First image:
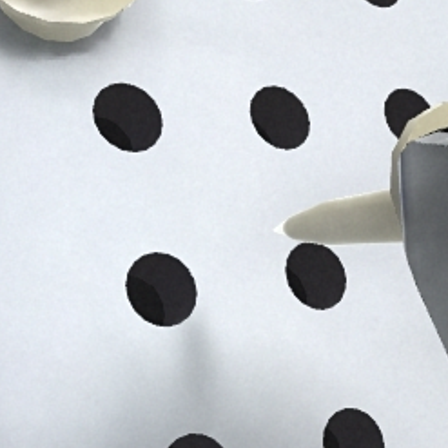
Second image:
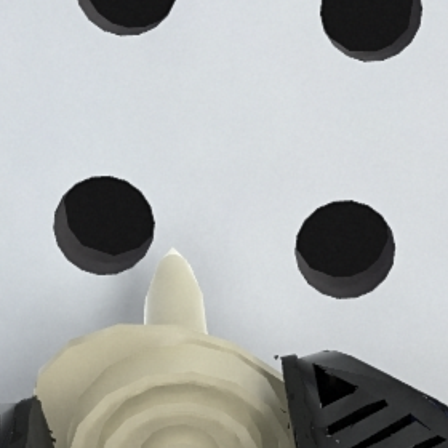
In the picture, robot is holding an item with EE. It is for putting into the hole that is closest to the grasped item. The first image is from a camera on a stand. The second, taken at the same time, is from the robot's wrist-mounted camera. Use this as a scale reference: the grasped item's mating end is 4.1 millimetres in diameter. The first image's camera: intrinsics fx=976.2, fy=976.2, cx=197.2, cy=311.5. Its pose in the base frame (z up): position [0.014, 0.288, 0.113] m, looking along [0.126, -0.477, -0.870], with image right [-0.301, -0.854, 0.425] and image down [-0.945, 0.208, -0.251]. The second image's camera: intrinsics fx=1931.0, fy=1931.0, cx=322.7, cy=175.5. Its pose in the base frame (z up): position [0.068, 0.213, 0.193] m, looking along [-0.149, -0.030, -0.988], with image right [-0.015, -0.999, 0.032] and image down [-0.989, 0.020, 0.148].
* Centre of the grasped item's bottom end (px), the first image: [272, 230]
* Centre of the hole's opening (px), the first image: [161, 289]
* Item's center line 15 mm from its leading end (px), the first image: [355, 220]
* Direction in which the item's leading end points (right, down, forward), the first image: [-0.53, 0.00, 0.85]
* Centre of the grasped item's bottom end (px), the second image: [172, 246]
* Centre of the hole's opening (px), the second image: [104, 225]
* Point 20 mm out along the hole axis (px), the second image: [86, 263]
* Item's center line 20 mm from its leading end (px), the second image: [176, 352]
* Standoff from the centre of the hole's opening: 17 mm
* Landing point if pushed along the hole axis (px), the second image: [180, 215]
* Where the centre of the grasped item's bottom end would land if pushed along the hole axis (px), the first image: [209, 271]
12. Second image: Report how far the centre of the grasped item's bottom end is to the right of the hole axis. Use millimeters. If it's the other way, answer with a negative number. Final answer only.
8
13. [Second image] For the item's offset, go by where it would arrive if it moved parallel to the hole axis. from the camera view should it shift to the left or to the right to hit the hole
to the left
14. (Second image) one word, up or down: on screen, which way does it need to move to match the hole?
down
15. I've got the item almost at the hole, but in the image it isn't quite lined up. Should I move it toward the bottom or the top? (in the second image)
bottom
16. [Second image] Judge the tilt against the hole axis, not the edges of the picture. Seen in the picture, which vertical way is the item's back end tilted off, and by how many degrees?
Down, 15.4°
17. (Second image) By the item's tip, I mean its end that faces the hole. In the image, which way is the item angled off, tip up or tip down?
Tip up
